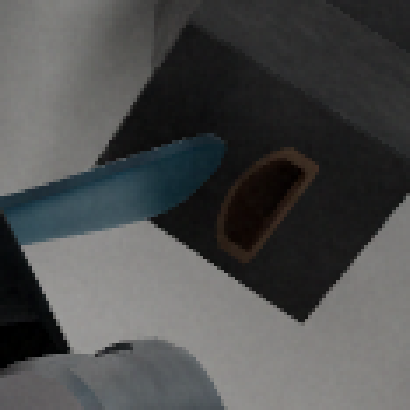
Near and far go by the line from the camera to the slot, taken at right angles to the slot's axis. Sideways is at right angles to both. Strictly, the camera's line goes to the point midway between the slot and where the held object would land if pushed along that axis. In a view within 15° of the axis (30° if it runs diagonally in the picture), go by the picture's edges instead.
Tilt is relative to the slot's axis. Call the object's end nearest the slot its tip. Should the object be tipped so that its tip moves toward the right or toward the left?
Its tip should move toward the left.

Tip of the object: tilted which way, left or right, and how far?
17° to the right

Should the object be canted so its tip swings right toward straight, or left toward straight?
Left

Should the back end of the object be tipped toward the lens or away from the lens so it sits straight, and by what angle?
Away from the lens, 11°

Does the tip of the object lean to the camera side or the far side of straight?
It leans to the far side, by 11°.

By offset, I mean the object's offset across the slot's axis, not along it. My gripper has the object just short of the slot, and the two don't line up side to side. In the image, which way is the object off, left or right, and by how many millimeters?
Left, 8 mm

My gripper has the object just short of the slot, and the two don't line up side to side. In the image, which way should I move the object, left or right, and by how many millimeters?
Right, 8 mm

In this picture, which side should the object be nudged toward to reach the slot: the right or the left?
It should be nudged toward the right.

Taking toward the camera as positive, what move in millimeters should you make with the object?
-3 mm

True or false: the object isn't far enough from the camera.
True

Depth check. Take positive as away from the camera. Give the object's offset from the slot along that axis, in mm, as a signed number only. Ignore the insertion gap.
-3
